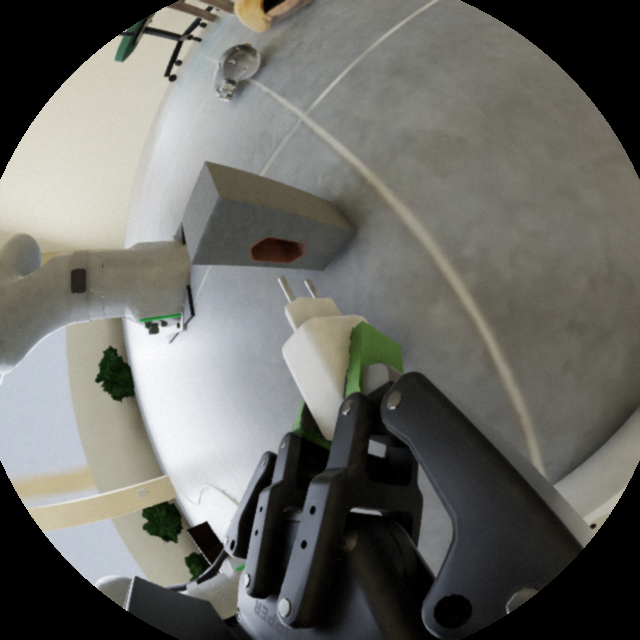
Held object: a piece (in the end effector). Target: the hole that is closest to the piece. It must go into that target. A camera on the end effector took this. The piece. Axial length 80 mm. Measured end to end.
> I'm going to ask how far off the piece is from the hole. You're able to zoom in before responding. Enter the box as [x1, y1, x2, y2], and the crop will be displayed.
[170, 170, 400, 400]
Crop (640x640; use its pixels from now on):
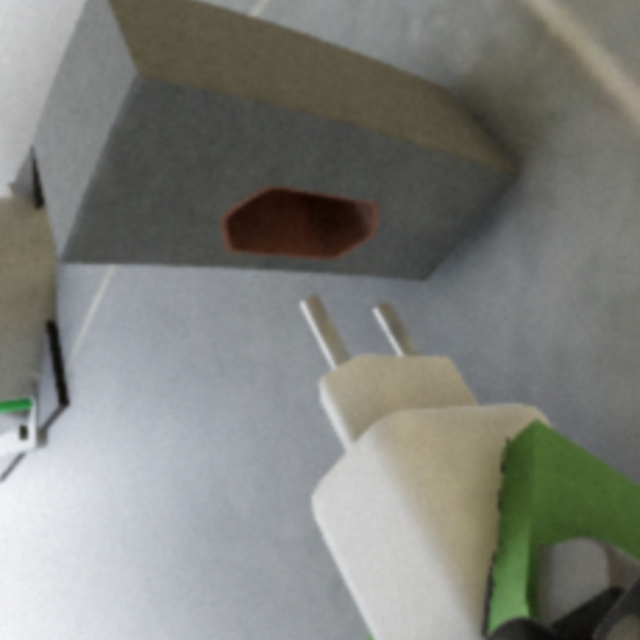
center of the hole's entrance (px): [304, 226]
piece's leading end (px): [347, 305]
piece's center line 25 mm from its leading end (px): [406, 411]
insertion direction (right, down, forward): [-0.47, -0.82, 0.31]
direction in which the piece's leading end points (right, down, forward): [-0.46, -0.81, 0.37]
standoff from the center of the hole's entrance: 11.5 mm
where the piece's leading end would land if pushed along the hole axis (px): [323, 262]
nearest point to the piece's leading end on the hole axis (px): [330, 271]
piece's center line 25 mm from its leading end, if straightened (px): [409, 413]
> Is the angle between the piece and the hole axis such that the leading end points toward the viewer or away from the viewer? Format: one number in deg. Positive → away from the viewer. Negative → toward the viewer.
4
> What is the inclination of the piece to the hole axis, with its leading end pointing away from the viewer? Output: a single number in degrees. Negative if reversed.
4
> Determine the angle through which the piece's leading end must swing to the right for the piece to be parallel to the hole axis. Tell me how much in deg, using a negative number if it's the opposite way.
0
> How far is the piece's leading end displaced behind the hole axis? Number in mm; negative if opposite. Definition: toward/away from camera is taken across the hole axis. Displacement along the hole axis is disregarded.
13.6
